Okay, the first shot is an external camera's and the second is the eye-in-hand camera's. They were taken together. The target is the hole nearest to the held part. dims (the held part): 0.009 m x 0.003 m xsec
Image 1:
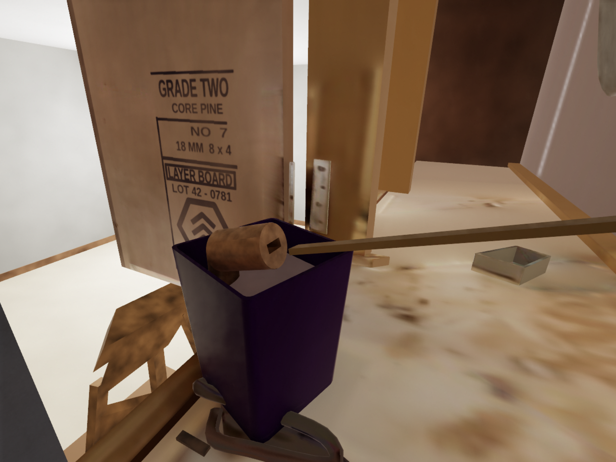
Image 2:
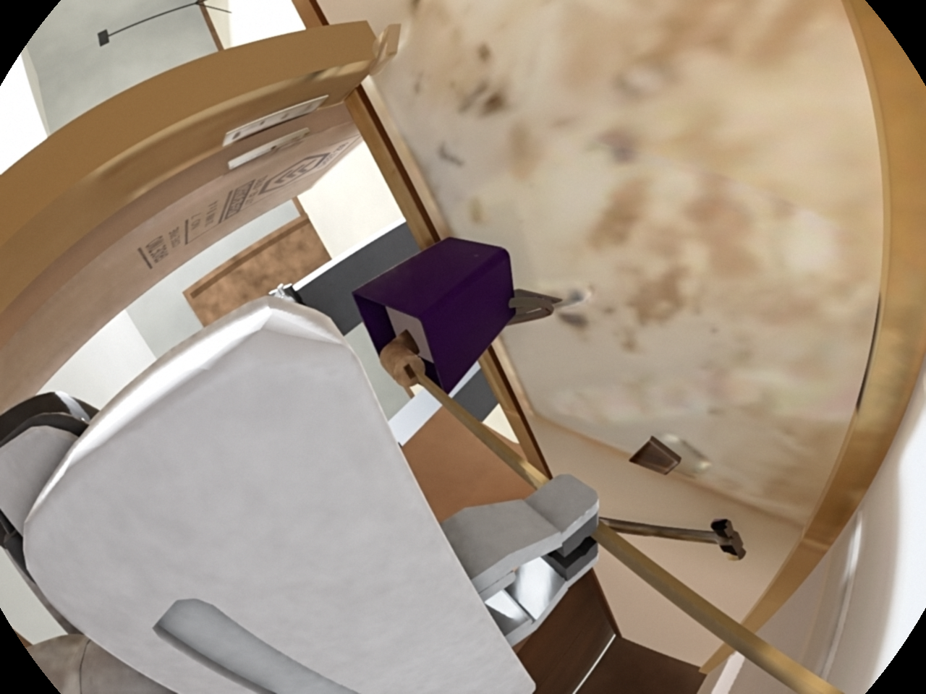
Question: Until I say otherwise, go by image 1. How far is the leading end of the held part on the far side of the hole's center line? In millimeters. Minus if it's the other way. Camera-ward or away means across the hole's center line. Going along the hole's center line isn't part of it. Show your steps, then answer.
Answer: Image 1: leading end at [294, 249], hole at [274, 245]
Image 2: leading end at [420, 377], hole at [409, 371]
Let g be the gap along the axis, d the offset away from image 1's camera, and s the offset downward in image 1
s ≈ 2.8 mm
In image 1 it looks 9.0 mm out along the axis: 0.8 g + 0.59 d - 0.01 s = 9.0
In image 2 it looks 7.6 mm out along the axis: 0.46 g - 0.74 d + 0.49 s = 7.6
Solving: g = 12.0 mm, d = -1.0 mm
Final answer: -1.0
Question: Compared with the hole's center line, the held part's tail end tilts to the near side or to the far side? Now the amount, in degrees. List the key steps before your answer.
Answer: Leading end at [294, 249]
50 mm back along its center line: [403, 240]
If it were straight, that would be at [404, 240]
The difference has a component of 0.5 px to the near side
At about 0.59 px/mm, that's 0.5 / 0.59 = 0.8 mm
Its tail end leans asin(0.8 / 50) = 1° that way, so its leading end points to the far side
Final answer: 1 degree to the near side
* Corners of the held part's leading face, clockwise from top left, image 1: [288, 248], [298, 244], [299, 250], [289, 255]
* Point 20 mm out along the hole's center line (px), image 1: [309, 242]
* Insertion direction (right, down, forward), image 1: [-0.86, 0.10, 0.50]
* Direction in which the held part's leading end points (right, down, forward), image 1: [-0.85, 0.10, 0.51]
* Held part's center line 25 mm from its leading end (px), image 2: [435, 391]
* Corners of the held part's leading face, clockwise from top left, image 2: [415, 372], [419, 370], [424, 382], [420, 384]
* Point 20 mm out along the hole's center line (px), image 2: [420, 381]
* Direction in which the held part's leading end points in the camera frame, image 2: [-0.47, -0.26, 0.84]
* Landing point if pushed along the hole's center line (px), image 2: [413, 371]
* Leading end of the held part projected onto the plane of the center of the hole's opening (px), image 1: [273, 251]
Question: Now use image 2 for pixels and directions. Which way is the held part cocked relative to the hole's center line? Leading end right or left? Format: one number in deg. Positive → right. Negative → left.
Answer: 0
